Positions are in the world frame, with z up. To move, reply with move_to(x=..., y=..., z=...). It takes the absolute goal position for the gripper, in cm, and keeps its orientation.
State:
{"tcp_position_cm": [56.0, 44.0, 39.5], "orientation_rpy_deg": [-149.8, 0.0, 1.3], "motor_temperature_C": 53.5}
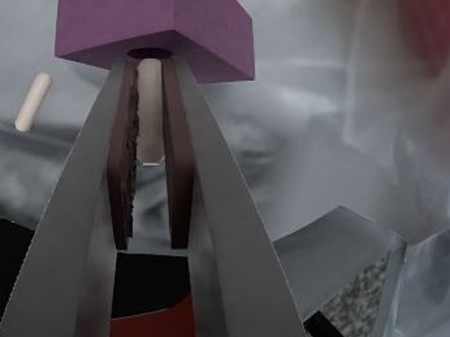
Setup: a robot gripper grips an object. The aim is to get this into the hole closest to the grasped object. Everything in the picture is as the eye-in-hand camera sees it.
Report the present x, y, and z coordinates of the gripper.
[56.0, 44.0, 39.5]
